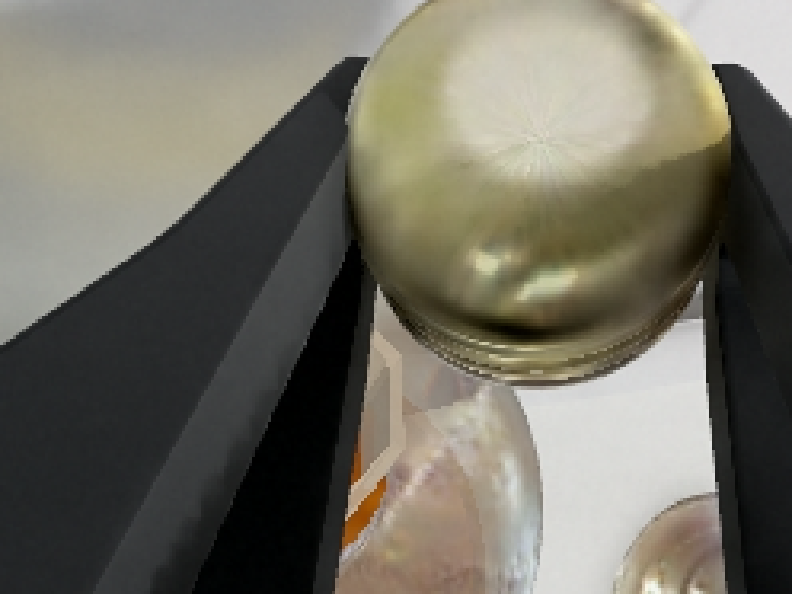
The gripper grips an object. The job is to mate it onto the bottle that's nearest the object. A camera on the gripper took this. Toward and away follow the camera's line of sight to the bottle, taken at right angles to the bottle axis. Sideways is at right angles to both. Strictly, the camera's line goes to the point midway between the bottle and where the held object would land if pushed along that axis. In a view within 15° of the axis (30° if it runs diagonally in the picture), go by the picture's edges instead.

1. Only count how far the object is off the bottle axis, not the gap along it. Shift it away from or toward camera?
Toward
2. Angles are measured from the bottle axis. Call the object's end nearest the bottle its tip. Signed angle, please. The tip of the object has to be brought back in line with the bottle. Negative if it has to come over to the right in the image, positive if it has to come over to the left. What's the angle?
8°
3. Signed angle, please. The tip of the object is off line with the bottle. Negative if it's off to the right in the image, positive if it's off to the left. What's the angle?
-8°
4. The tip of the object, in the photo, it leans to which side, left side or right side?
right
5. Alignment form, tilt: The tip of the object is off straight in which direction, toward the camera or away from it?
The tip is off straight by 17° away from the camera.
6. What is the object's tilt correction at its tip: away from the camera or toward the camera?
The tip needs 17° toward the camera.
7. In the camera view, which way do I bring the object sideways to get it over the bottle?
To the left
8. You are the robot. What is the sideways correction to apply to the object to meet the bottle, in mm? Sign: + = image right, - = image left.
-9.6 mm
